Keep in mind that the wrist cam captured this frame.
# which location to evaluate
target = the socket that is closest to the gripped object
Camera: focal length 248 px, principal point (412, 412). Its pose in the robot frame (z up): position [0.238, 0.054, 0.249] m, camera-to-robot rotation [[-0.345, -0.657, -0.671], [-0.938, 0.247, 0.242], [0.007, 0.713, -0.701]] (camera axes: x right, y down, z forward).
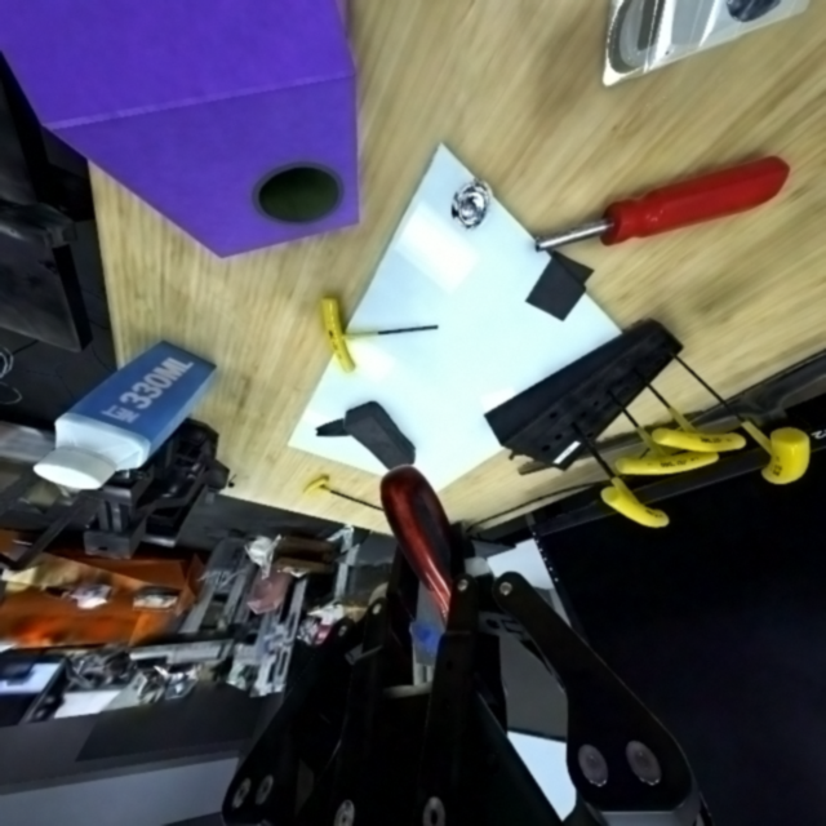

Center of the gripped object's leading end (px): (394, 469)
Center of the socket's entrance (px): (301, 198)
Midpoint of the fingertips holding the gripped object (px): (434, 542)
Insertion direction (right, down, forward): [-0.30, -0.92, -0.23]
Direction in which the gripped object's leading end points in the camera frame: [-0.42, -0.91, -0.08]
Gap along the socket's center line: 0.1422 m
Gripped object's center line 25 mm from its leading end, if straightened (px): (407, 504)
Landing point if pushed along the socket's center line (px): (295, 199)
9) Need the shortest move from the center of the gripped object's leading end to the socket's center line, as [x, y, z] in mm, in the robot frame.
[-0.6, -2.5, -1.0]
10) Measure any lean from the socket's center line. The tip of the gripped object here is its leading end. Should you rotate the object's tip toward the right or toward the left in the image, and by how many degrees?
Toward the right, 5°
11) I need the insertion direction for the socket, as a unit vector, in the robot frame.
[0.87, 0.00, -0.50]
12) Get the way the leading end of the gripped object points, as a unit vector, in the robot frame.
[0.79, 0.15, -0.59]
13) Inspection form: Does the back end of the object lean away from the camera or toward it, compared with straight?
The back end leans 10° toward the camera.
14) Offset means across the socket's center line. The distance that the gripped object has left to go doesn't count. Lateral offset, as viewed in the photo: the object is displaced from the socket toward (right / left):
Left
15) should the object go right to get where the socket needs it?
yes
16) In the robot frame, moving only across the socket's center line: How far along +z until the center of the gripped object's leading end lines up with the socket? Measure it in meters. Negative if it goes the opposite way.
-0.0010
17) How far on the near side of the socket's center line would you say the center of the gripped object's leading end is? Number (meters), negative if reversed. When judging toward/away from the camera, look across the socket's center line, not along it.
0.0001
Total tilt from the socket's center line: 11°
